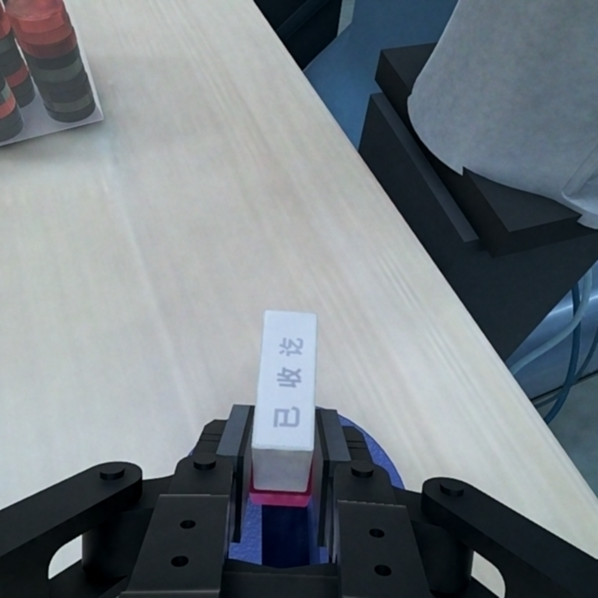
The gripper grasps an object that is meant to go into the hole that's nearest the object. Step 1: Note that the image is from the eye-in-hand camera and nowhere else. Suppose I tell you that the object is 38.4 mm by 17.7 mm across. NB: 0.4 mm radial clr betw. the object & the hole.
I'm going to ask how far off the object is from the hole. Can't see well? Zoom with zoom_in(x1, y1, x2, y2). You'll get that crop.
zoom_in(90, 248, 440, 598)
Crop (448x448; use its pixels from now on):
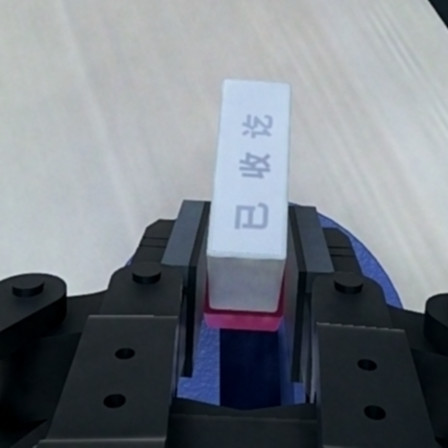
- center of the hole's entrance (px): [255, 349]
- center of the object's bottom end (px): [246, 251]
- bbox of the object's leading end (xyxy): [206, 178, 283, 331]
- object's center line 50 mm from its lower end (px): [250, 189]
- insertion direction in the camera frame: [-0.08, 0.55, 0.83]
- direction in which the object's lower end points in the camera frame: [-0.04, 0.48, 0.87]
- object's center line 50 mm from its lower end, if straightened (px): [259, 172]
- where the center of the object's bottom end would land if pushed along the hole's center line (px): [244, 263]
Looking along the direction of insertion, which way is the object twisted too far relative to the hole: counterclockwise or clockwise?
clockwise
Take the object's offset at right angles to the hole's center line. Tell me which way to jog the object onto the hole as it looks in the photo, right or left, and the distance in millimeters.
Right, 3 millimeters
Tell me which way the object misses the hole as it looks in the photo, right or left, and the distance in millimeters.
Left, 3 millimeters
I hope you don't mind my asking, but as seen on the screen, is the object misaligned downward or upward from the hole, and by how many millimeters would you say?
Upward, 22 mm
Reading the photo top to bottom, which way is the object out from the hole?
Toward the top
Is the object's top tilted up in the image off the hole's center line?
no
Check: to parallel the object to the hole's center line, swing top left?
no
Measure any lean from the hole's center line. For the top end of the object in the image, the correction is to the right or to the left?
right
